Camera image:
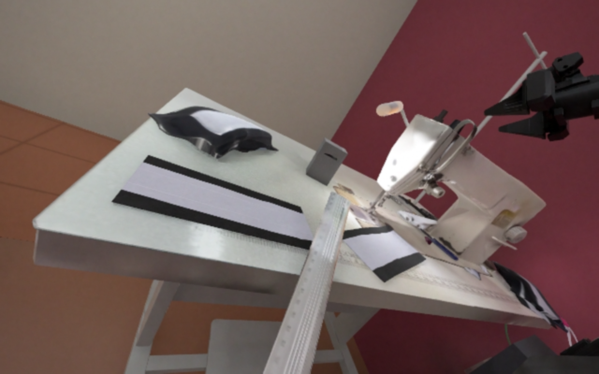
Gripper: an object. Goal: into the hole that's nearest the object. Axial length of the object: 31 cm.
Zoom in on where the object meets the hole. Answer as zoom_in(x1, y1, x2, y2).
zoom_in(260, 110, 420, 270)
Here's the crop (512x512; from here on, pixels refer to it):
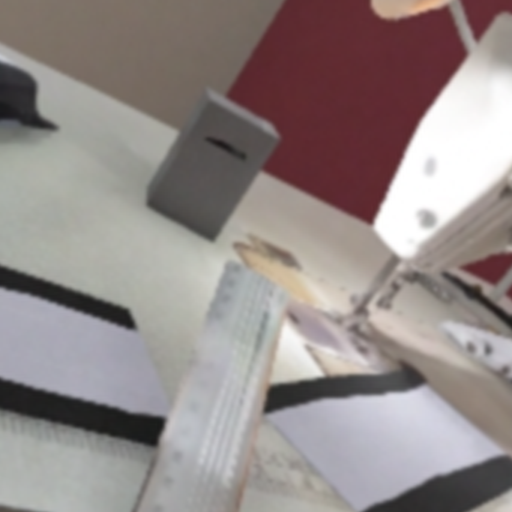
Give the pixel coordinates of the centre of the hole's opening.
[225, 146]
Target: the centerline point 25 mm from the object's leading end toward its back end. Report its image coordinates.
[248, 313]
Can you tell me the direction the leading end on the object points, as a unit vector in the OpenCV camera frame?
[0.32, -0.55, 0.77]
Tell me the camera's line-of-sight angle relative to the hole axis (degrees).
15
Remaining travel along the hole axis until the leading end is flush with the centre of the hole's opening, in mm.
Can't tell exactly from nearly end-on: roughly 164 to 214 mm. A look from the side would settle it.
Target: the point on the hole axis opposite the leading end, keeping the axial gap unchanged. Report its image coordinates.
[262, 268]
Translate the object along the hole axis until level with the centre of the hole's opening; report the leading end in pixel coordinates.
[223, 151]
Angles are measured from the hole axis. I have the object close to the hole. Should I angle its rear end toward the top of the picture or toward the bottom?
Top
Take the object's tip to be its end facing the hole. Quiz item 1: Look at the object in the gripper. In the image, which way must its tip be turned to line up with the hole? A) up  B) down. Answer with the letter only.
B
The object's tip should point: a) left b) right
a
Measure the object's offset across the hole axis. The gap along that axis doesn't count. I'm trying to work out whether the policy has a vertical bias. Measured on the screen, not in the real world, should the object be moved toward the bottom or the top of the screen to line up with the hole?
Top
